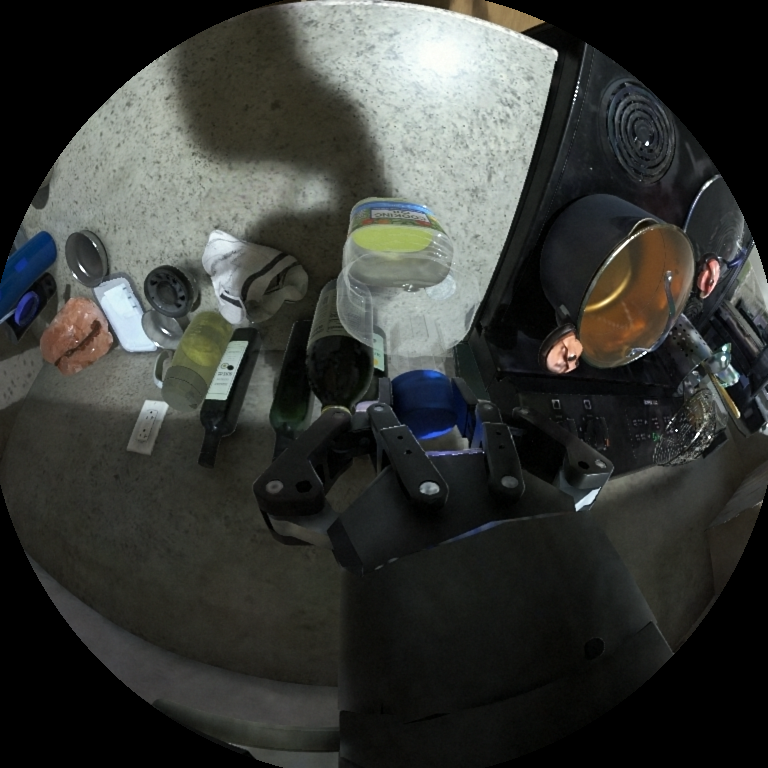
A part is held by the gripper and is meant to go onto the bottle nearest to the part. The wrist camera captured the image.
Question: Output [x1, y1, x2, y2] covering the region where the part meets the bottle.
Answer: [350, 290, 500, 440]
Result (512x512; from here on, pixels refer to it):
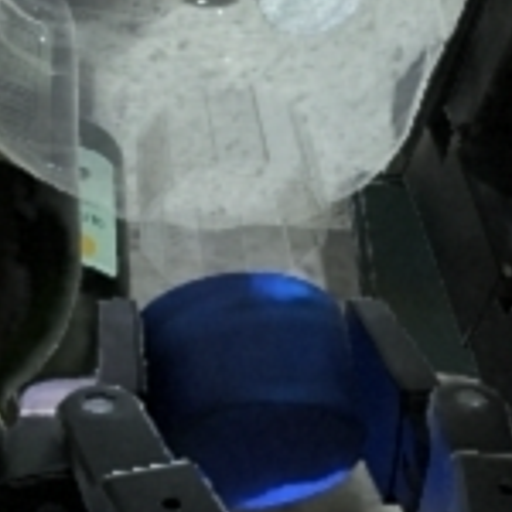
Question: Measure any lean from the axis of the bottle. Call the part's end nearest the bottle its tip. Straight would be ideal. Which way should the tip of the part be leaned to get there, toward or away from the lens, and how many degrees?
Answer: Away from the lens, 2°
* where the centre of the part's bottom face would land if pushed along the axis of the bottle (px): (226, 278)
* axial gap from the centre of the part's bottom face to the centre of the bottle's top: 14.6 mm
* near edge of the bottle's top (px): (225, 159)
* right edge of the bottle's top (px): (331, 216)
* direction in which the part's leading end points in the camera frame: [-0.03, -0.81, 0.58]
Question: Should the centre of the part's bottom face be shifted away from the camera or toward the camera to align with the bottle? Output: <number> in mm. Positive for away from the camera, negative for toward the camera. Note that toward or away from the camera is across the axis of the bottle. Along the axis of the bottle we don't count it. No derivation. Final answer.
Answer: -13.4
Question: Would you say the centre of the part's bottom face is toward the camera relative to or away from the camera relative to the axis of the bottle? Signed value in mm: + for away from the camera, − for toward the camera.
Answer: 13.4
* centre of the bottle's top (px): (235, 230)
